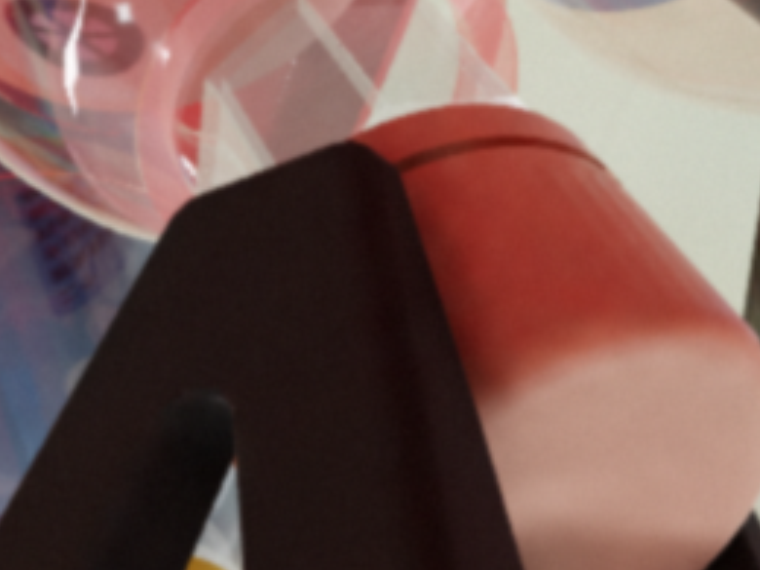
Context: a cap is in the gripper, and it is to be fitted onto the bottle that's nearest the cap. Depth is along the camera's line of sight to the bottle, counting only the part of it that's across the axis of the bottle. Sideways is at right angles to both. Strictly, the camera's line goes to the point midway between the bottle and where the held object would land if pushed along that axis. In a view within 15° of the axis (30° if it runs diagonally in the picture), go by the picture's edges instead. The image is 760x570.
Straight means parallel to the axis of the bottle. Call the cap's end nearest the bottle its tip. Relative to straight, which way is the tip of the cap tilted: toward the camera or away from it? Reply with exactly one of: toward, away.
toward
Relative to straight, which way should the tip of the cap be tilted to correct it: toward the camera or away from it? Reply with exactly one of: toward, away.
away
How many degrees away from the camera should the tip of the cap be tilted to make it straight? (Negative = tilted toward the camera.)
5°
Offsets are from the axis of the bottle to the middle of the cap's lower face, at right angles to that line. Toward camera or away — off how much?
4 mm toward the camera.
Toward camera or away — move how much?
4 mm away from the camera.
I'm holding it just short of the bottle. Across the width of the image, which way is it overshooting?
To the left.
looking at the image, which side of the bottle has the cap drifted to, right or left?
left
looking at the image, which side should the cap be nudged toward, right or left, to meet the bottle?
right
